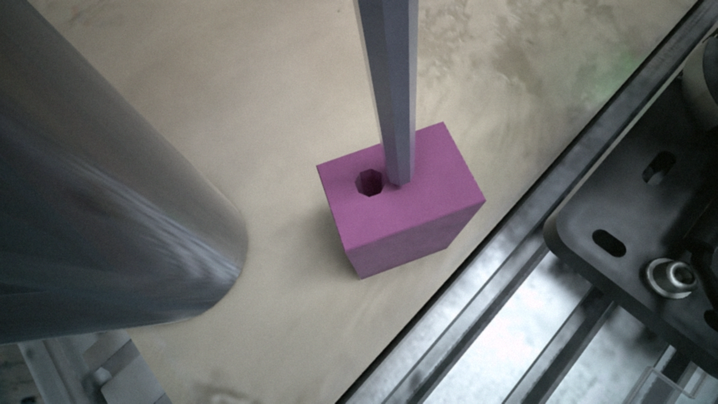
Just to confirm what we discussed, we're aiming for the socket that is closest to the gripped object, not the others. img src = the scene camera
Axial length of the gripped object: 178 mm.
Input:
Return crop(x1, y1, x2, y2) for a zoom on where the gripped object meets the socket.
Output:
crop(340, 90, 490, 240)
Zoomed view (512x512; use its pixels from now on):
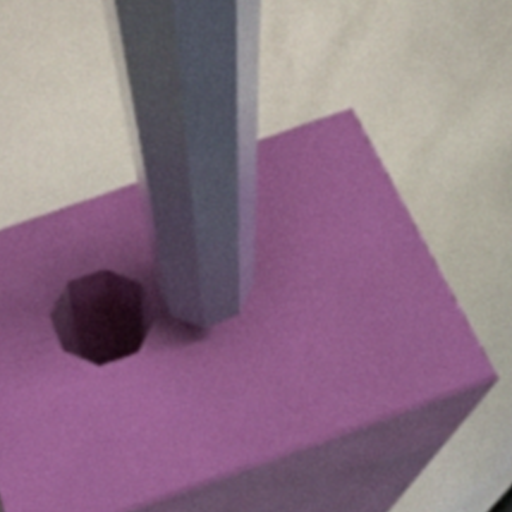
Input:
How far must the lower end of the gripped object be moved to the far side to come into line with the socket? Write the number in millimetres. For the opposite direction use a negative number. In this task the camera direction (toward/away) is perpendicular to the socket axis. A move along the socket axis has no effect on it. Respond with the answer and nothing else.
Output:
-1.0
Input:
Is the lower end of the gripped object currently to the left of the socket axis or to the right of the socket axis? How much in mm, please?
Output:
7.9 mm right
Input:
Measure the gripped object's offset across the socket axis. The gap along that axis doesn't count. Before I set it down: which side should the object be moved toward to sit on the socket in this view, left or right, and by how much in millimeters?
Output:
Left, 7.9 millimeters
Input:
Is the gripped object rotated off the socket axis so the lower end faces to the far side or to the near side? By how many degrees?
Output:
3° to the far side
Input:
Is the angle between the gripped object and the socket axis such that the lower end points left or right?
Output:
right
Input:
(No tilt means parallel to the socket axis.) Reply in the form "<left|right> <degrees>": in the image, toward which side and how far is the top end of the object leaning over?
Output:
left 4
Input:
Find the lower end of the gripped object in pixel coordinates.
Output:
[205, 286]
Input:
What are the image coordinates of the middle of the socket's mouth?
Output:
[102, 316]
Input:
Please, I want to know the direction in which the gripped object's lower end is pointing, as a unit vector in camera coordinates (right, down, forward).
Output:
[0.16, 0.30, 0.94]
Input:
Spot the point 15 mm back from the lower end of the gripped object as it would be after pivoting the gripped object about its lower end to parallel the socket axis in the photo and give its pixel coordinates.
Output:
[215, 182]
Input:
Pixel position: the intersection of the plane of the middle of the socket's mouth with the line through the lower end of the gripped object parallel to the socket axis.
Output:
[203, 303]
